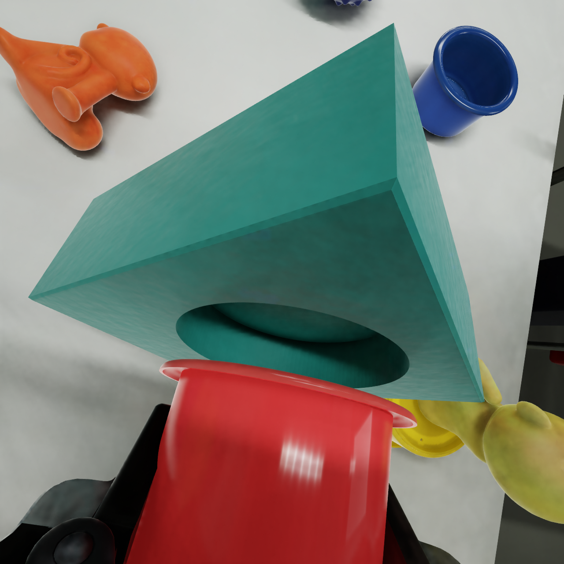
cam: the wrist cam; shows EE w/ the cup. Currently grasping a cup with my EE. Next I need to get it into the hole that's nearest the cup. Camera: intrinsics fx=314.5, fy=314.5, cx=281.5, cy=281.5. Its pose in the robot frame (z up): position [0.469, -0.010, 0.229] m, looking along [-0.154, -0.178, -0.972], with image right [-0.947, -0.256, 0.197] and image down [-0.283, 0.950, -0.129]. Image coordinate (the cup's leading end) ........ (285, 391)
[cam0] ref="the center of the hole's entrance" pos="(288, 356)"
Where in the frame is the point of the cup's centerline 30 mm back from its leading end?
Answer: (261, 515)

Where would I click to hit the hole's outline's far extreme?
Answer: (284, 382)

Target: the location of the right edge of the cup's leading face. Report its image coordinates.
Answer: (406, 417)

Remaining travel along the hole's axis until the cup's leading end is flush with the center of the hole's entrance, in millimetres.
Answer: 12.5 mm

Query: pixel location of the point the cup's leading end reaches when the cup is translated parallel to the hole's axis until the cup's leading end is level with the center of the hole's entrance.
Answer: (292, 350)

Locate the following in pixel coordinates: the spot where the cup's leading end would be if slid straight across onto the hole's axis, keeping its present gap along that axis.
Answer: (281, 395)

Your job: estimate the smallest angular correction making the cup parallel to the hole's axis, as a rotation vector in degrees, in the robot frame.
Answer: [5, 0, 0]

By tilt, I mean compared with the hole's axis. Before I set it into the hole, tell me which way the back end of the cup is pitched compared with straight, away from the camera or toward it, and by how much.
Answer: Away from the camera by 4.9°

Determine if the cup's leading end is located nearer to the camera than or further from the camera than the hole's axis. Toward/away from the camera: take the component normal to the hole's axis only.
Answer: nearer

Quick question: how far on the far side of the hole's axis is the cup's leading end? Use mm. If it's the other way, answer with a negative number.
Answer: -7.0

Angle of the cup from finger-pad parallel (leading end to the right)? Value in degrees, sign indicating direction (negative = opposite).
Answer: -0.2

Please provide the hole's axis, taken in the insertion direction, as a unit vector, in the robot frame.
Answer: [0.00, -0.94, -0.35]

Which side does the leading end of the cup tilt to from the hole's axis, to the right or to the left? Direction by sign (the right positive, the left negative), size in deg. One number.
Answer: 1.5

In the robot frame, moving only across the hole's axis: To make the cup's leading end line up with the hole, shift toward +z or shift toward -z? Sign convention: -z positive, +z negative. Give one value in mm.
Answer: 6.5

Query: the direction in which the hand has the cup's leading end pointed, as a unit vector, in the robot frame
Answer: [0.00, -0.96, -0.26]
